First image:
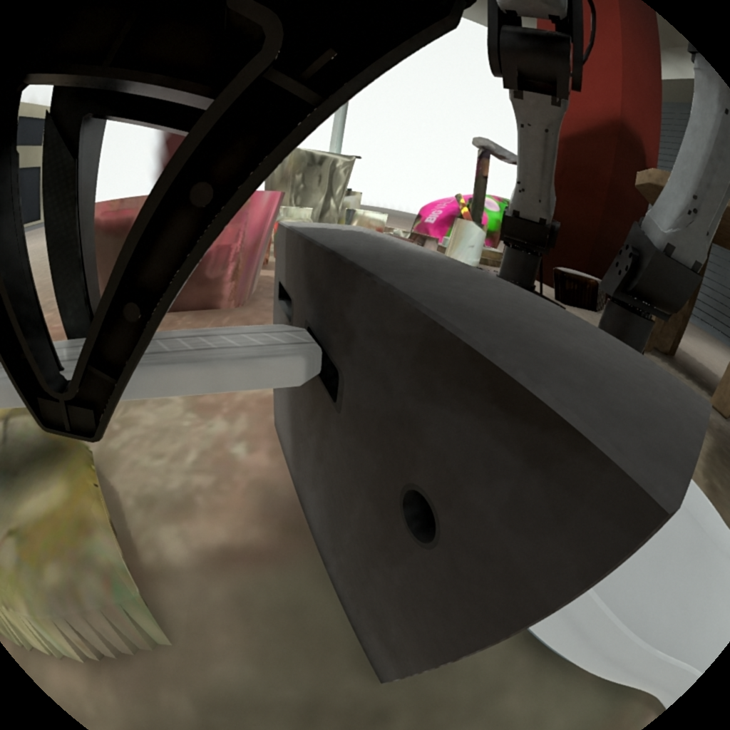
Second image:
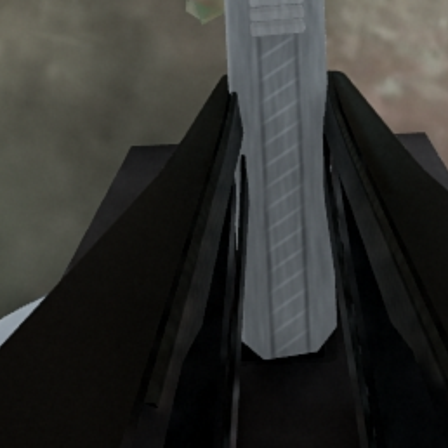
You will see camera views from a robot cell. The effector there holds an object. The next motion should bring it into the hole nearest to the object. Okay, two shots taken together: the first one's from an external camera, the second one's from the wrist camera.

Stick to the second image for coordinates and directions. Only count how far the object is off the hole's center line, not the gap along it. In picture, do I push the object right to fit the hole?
No
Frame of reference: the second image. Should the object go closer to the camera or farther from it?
Farther
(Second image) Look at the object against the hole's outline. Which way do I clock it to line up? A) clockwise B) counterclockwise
A
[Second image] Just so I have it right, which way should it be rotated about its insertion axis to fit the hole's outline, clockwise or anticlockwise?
Clockwise
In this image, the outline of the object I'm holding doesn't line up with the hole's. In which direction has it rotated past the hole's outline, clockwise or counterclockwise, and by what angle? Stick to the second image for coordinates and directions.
Counterclockwise, 6°.
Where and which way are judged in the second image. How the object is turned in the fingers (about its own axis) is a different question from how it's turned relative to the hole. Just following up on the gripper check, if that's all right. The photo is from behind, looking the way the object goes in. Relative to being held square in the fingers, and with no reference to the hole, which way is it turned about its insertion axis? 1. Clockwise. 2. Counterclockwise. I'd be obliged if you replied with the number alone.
2
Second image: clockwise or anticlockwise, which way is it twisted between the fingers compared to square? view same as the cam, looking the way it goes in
anticlockwise
